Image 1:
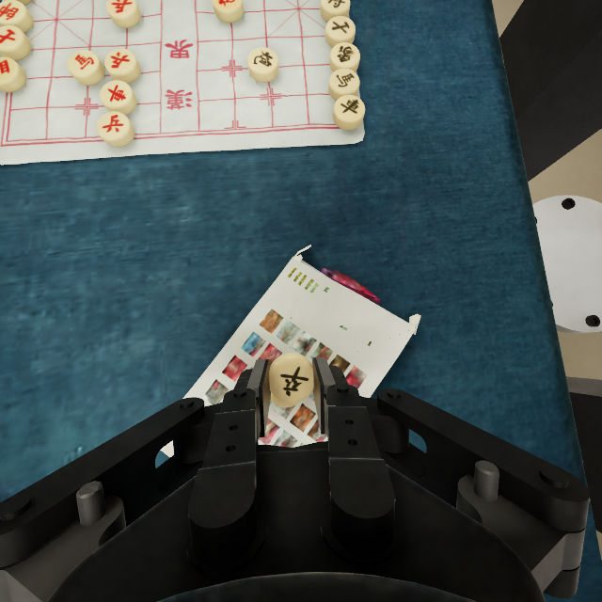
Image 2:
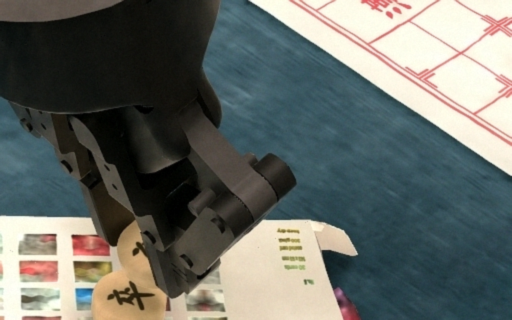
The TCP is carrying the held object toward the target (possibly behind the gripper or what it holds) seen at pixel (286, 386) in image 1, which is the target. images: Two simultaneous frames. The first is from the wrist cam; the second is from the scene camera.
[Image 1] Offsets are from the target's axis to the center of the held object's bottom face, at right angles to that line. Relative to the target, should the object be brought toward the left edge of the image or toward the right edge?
It should be brought toward the left edge.
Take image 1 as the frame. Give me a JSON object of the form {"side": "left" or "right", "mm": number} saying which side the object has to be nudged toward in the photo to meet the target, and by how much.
{"side": "left", "mm": 3.4}
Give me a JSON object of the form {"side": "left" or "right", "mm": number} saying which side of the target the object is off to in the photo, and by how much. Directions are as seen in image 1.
{"side": "right", "mm": 3.4}
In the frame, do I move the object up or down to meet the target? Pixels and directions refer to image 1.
down
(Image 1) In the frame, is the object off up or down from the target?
up
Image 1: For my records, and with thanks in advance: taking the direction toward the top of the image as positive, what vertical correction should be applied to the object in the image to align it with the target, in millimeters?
-8.2 mm
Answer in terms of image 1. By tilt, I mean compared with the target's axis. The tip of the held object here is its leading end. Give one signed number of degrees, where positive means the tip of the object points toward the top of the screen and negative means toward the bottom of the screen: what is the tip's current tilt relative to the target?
17
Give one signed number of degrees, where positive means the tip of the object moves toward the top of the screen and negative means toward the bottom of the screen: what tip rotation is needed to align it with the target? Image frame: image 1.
-17
